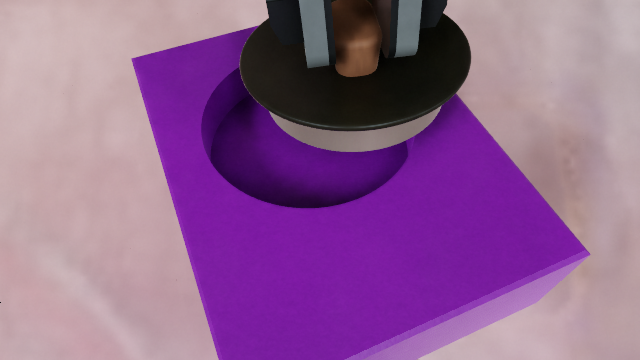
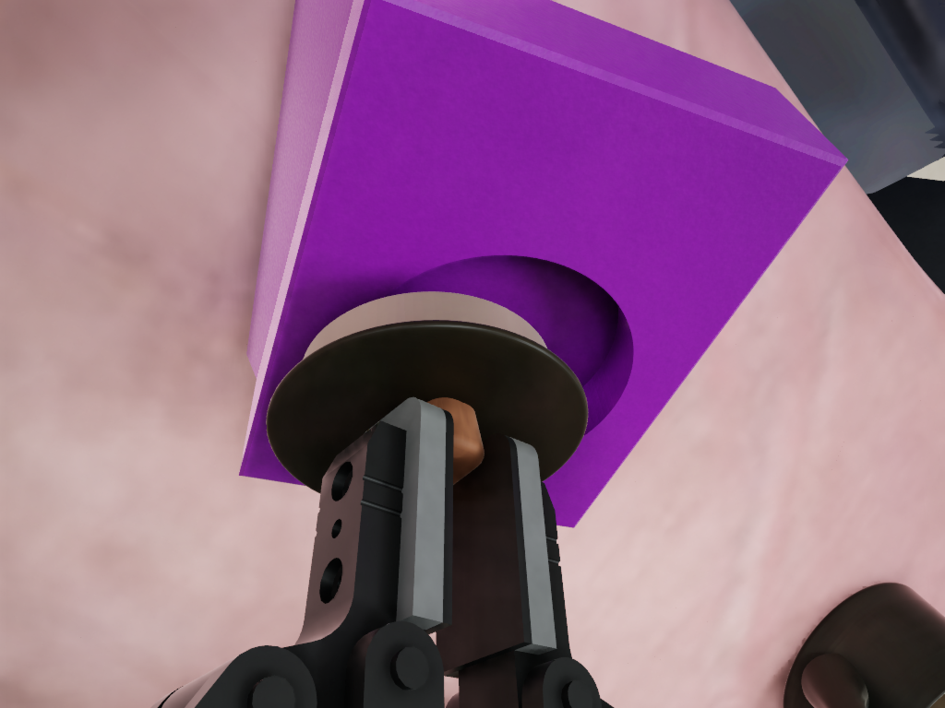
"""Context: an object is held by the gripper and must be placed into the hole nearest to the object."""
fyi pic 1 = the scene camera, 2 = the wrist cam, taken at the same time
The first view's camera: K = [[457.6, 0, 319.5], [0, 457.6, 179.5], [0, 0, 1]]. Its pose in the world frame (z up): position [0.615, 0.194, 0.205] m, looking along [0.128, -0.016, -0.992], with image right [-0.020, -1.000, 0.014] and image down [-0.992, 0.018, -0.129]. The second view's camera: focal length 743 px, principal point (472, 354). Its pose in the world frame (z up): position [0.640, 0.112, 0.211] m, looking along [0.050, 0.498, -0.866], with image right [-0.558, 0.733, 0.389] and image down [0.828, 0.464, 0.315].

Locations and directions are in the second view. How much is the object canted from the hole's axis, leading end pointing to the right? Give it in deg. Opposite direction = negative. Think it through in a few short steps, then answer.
Leading end at (427, 379)
10 mm back along its center line: (429, 419)
If it were straight, that would be at (430, 415)
The difference has a component of 1.3 px to the left
At about 5.23 px/mm, that's 1.3 / 5.23 = 0.2 mm
Its tail end leans asin(0.2 / 10) = 1° that way, so its leading end points to the right
=> 1
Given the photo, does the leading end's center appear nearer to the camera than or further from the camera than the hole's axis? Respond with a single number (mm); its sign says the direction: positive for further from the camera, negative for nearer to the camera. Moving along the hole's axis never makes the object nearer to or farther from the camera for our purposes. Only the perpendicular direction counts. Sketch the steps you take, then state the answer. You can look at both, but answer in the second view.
The second view: leading end at (427, 379), hole at (490, 376)
The first view: leading end at (353, 89), hole at (308, 117)
Let g be the gap along the axis, d the offset away from the second view's camera, and s the offset to the right in the second view
s ≈ -13.0 mm
In the second view it looks -1.2 mm out along the axis: 0.69 g + 0.72 d + 0.04 s = -1.2
In the first view it looks 13.1 mm across the axis (right is positive): -0.72 d - 0.69 s = 13.1
Solving: g = 5.0 mm, d = -5.7 mm
=> -5.7
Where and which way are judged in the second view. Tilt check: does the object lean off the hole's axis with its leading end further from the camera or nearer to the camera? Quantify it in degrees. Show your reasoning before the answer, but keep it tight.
If it were straight, the object would be seen about 43° from end-on
It's seen about 50° from end-on
Its tail end leans 50 - 43 = 7° further from the camera, so its leading end points nearer to the camera
=> 7° nearer
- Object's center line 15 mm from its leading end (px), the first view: (352, 44)
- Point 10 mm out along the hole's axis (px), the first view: (307, 91)
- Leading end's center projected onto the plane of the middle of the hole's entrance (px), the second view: (426, 363)
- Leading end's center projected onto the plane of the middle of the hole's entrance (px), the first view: (352, 102)
